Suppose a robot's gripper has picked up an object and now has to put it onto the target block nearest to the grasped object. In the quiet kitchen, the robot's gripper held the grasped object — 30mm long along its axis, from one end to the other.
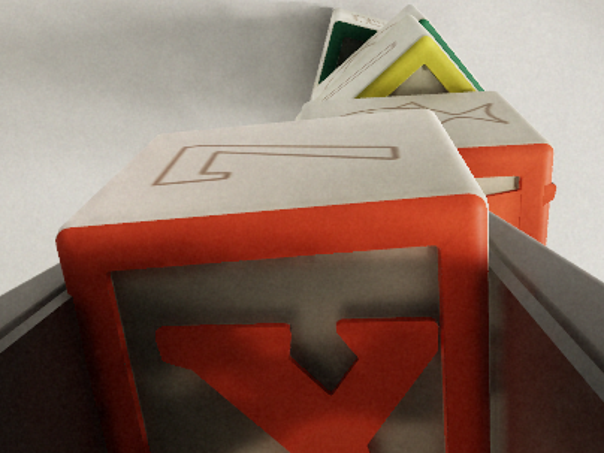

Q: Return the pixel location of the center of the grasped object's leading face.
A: [306, 249]
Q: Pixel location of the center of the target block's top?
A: [423, 268]
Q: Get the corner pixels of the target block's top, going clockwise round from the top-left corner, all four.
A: [290, 154], [561, 142], [540, 370], [305, 376]
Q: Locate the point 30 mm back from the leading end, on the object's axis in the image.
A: [288, 401]
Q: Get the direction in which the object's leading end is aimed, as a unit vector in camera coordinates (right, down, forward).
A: [0.05, -0.38, 0.92]
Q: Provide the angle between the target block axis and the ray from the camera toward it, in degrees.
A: 26 degrees
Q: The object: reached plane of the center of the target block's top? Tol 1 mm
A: No
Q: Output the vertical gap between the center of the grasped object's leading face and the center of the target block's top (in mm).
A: 5.8 mm
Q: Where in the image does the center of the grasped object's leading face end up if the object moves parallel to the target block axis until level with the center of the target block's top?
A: [308, 230]
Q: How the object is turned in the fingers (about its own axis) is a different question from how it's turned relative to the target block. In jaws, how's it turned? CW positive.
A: -2°
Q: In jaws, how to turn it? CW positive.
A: +2°
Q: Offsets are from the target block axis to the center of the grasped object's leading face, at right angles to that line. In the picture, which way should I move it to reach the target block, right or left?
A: right
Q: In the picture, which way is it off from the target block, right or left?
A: left
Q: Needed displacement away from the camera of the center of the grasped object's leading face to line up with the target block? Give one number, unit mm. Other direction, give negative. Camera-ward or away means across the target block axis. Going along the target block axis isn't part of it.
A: 6.5
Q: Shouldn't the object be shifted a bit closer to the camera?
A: No
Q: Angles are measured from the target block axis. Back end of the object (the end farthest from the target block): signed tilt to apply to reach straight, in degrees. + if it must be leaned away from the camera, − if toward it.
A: 2°
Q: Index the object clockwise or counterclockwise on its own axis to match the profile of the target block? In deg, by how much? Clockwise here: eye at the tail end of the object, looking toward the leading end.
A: Clockwise, 3 degrees
